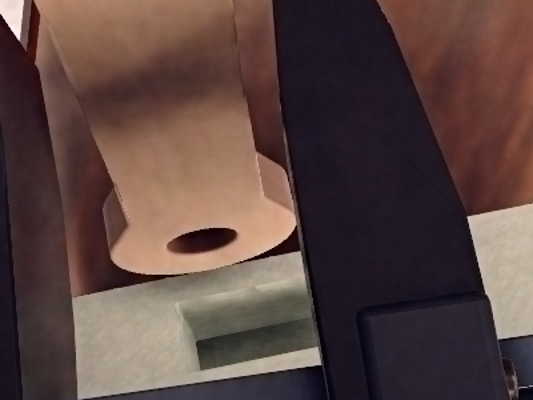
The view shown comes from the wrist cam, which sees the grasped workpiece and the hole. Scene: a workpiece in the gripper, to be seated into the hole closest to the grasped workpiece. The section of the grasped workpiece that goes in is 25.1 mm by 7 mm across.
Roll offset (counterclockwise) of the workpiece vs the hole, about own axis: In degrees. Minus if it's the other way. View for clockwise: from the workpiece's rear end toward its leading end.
0.4
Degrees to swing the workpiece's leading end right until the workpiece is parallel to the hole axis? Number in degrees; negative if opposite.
-1.1
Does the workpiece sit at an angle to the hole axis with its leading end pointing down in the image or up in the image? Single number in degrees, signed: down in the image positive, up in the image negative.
6.4
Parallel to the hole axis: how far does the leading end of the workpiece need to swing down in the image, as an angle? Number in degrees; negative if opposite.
-6.4
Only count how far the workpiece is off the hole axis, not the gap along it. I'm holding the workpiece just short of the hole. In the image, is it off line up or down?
up
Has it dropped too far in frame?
No
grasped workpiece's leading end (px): (208, 246)
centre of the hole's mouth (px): (276, 318)
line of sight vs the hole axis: 8.8°
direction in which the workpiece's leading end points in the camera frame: [0.07, 0.45, 0.89]
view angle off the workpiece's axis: 18.7°
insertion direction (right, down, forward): [0.05, 0.34, 0.94]
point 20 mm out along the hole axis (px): (272, 294)
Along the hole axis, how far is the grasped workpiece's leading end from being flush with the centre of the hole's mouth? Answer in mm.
Unclear from nearly end-on: about 0 to 15 mm. A look from the side would help.
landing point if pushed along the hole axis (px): (210, 254)
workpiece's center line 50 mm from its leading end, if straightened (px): (175, 151)
